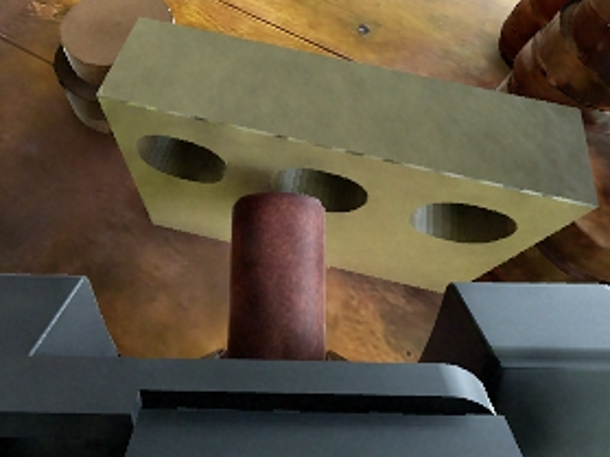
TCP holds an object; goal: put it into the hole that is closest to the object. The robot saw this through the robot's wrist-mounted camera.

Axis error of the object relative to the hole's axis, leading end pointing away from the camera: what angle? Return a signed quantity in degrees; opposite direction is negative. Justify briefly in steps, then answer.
If it were straight, the object would be seen about 66° from end-on
It's seen about 78° from end-on
Its tail end leans 78 - 66 = 12° away from the camera, so its leading end points toward the camera
Final answer: -12

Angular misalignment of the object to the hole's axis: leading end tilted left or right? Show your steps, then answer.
Leading end at x=278, y=197
30 mm back along its center line: x=276, y=286
If it were straight, that would be at x=258, y=281
The difference has a component of 18.5 px right
At about 3.06 px/mm, that's 18.5 / 3.06 = 6.0 mm
Its tail end leans asin(6.0 / 30) = 12° that way, so its leading end points left
Final answer: Left

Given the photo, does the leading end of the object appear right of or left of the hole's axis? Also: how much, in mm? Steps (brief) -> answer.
Leading end at x=278, y=197, hole at x=318, y=192
Gap along the axis ≈ 5.5 mm
Pushed straight in, it lands at x=281, y=184
Its miss has a component of 38.2 px left
Scale that way ≈ 2.77 px/mm
Offset = 38.2 / 2.77 = 13.8 mm
Final answer: Left, 13.8 mm
